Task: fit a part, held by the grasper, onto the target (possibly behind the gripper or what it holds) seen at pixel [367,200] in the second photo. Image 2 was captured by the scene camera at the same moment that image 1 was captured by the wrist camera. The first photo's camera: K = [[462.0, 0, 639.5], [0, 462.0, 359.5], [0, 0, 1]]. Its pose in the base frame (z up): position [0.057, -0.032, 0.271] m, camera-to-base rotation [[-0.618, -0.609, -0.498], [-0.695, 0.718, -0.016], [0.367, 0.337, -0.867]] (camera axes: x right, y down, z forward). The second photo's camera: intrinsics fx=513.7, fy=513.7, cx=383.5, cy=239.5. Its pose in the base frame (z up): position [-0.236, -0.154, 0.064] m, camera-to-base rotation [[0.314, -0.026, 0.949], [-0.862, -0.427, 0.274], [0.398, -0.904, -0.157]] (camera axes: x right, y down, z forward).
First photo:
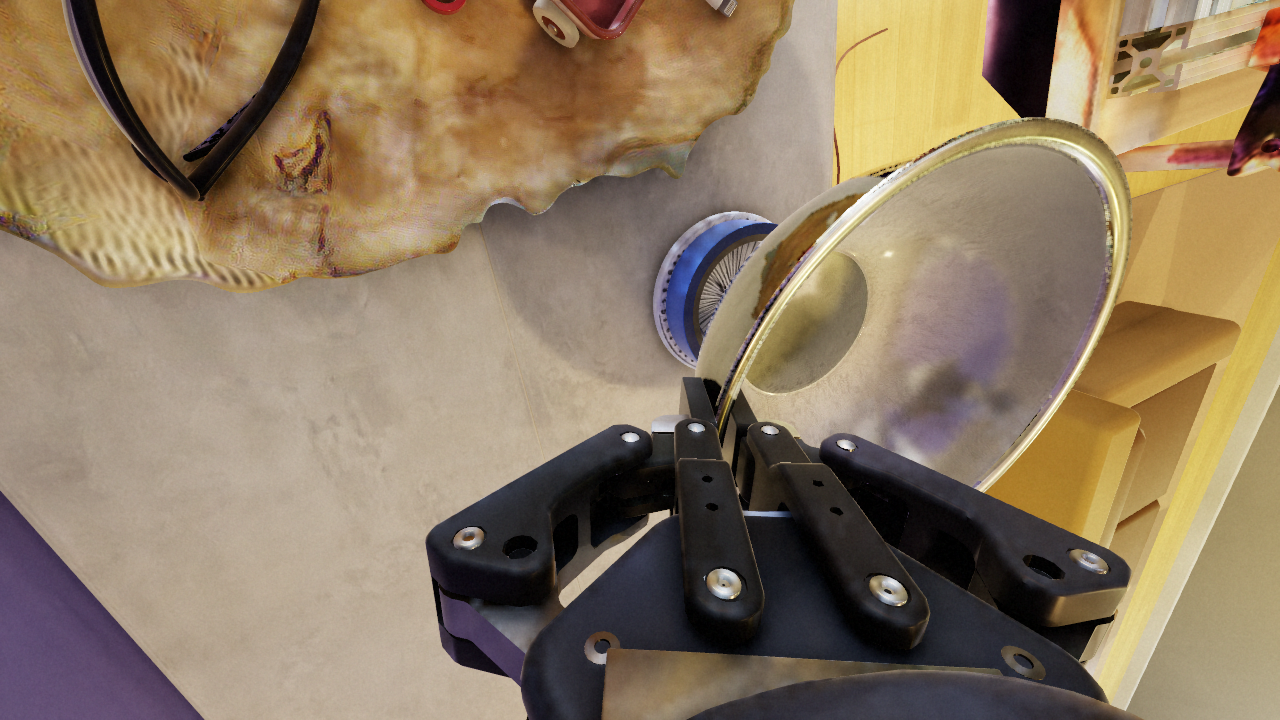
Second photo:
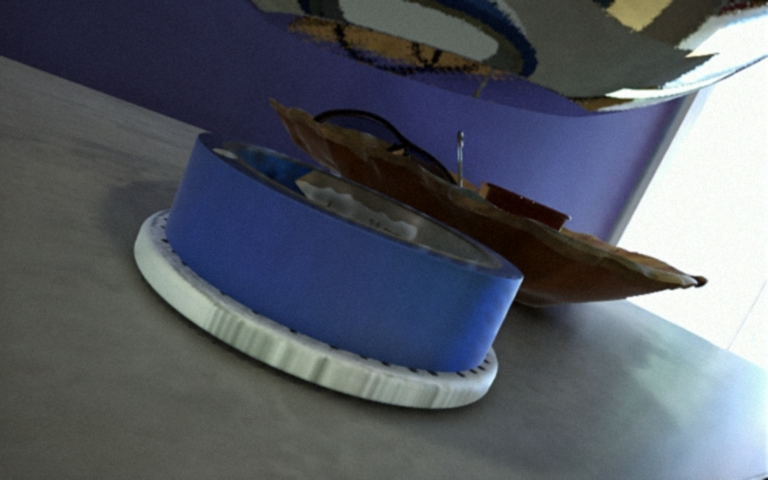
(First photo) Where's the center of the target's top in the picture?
(755, 306)
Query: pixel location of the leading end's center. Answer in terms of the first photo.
(803, 326)
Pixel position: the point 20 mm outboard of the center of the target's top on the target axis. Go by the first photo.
(776, 315)
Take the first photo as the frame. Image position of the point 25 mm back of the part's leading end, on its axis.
(837, 347)
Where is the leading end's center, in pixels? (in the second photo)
(424, 70)
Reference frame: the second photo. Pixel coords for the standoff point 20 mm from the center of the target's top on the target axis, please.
(396, 133)
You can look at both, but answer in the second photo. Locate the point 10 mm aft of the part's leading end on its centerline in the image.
(436, 31)
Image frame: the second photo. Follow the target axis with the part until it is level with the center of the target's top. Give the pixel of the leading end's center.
(368, 202)
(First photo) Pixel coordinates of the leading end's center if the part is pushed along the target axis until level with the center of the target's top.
(760, 309)
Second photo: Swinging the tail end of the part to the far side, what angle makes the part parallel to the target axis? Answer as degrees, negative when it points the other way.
4
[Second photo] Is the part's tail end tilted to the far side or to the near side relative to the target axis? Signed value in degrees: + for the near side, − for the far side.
4
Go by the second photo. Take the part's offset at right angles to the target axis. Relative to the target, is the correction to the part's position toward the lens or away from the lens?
Away from the lens
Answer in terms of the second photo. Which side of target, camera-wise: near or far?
Near.
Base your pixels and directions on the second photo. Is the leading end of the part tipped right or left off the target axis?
Right
